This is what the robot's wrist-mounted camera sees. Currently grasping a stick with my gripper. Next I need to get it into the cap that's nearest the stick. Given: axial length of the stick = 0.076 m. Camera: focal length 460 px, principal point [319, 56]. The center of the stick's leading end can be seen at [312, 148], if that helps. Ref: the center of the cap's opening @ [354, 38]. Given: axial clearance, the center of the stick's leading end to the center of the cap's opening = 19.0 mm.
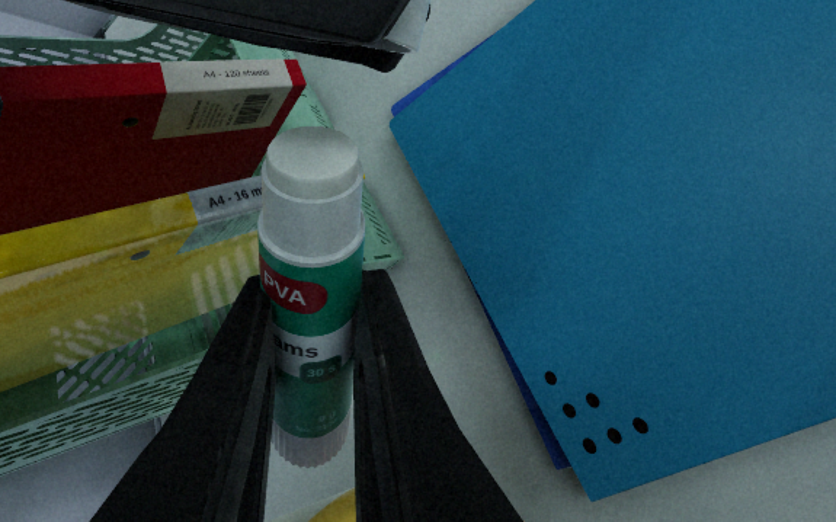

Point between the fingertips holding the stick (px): [312, 296]
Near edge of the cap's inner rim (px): [357, 31]
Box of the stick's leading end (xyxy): [265, 123, 359, 179]
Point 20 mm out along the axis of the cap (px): [323, 165]
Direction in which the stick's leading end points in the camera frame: [0.02, -0.92, -0.40]
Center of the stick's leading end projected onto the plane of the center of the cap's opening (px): [340, 39]
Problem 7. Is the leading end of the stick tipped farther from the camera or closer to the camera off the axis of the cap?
Closer
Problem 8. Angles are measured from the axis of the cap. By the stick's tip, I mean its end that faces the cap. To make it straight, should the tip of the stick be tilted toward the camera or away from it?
The tip should be tilted 28° away from the camera.
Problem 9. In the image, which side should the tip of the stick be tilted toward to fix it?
Right
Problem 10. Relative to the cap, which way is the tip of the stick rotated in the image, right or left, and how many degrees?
Left, 10 degrees
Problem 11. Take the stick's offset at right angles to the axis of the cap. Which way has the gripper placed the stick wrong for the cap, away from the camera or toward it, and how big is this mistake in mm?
Away from the camera, 7 mm.
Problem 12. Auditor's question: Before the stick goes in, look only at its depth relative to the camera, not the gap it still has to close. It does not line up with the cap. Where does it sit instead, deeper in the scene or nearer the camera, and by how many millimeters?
Deeper in the scene, 7 mm
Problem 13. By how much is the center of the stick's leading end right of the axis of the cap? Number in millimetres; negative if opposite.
-2
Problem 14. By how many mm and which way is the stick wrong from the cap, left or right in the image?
2 mm left
